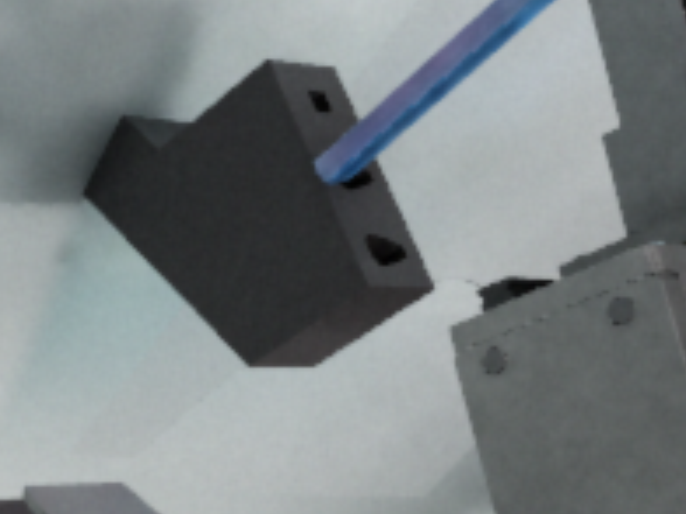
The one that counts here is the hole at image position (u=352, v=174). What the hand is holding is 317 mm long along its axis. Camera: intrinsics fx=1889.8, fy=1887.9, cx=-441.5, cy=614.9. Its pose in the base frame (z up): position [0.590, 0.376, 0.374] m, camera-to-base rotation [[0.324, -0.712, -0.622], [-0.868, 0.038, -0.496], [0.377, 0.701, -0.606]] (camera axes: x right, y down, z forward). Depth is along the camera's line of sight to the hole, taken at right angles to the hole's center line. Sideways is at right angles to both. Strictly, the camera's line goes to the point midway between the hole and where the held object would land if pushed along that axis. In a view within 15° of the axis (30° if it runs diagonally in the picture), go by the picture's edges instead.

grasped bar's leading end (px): [332, 173]
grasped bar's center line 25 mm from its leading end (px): [406, 107]
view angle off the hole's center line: 62 degrees
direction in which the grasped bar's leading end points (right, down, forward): [-0.43, 0.48, 0.77]
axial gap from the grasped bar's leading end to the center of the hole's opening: 2.3 mm
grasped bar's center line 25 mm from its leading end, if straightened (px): [410, 115]
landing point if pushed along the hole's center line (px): [326, 178]

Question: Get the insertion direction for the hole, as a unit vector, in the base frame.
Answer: [-0.92, 0.00, -0.38]

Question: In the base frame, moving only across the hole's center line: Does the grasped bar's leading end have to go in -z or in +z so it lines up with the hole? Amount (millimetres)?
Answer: 1.9 mm -z

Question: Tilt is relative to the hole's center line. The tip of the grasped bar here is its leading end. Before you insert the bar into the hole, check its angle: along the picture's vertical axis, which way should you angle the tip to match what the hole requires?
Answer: Up

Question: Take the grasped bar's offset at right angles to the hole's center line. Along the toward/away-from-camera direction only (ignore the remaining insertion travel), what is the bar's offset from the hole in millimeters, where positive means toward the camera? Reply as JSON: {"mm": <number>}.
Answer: {"mm": 11.4}

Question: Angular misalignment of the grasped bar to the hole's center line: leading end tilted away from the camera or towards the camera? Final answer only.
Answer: towards

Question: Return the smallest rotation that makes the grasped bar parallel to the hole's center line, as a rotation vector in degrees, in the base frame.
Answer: [0, -6, 1]
